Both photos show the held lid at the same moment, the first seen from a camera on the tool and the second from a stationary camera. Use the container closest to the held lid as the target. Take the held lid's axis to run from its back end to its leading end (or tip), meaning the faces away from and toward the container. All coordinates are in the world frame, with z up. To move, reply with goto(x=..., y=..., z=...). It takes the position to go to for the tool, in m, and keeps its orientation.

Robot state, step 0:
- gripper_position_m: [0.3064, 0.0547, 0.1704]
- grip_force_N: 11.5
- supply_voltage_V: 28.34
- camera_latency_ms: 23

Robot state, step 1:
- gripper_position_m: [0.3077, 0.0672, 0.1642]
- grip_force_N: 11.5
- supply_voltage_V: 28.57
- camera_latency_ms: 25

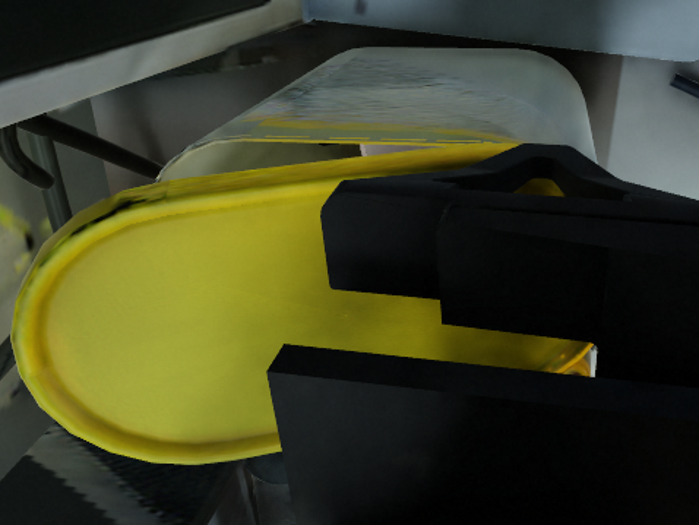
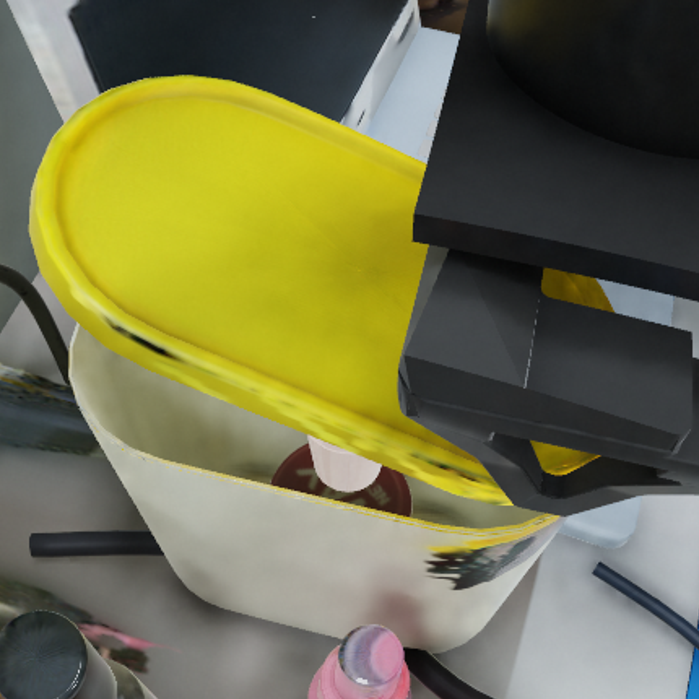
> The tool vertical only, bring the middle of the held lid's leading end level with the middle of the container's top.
goto(x=0.3077, y=0.0672, z=0.1318)
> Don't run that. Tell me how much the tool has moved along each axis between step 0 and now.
[0.0013, 0.0125, -0.0062]
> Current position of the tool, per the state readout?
[0.3077, 0.0672, 0.1642]
